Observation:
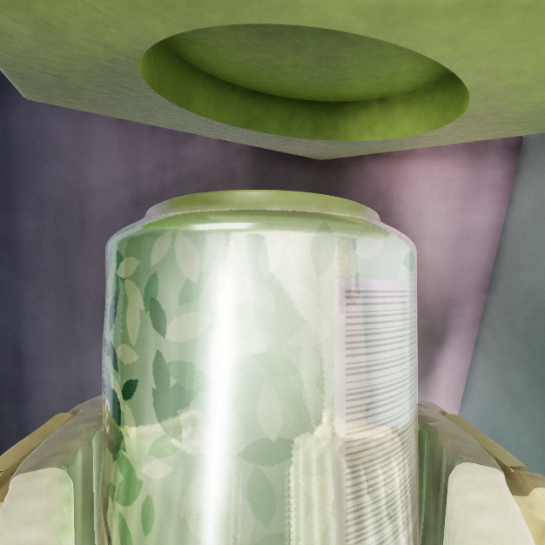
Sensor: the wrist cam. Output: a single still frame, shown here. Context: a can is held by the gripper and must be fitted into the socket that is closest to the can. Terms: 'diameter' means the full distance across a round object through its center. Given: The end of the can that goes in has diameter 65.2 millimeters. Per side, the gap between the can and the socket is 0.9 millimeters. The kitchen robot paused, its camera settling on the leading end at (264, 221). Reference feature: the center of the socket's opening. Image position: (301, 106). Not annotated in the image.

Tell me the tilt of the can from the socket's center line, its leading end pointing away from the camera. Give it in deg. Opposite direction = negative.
14
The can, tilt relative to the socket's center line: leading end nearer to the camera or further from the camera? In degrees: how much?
14 degrees further
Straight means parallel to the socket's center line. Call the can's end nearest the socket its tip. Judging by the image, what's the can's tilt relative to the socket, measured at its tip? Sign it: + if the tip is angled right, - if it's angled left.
-6°
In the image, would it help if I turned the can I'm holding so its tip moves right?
Yes
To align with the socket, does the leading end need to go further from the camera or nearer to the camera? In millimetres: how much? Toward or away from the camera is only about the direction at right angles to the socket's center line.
2.9 mm further
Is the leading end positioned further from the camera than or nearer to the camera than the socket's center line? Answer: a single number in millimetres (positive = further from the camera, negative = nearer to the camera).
-2.9
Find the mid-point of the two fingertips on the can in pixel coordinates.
(263, 428)
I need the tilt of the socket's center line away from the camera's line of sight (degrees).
74
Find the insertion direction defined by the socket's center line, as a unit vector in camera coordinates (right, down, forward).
[0.11, -0.97, -0.21]
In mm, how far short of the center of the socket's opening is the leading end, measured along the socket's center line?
26.0 mm
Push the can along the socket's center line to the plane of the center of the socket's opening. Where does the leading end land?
(276, 99)
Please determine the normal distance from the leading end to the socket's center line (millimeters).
6.3
